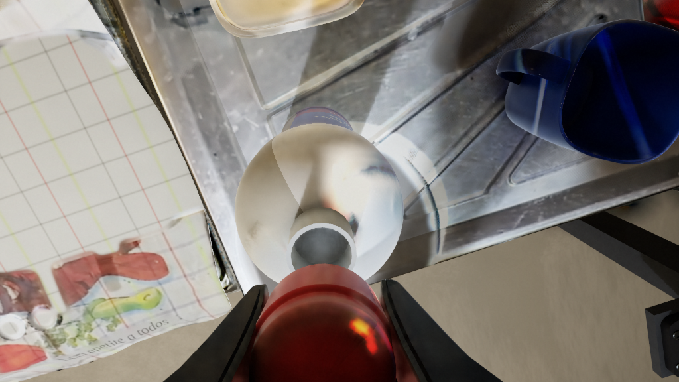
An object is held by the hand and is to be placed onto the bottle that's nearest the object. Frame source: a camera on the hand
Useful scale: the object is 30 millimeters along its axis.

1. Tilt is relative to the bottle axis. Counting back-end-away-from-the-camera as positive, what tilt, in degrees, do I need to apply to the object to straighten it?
15 degrees
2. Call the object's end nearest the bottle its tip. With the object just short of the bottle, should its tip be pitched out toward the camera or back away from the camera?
Out toward the camera
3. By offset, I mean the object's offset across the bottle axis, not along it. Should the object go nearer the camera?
Yes
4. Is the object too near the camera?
No
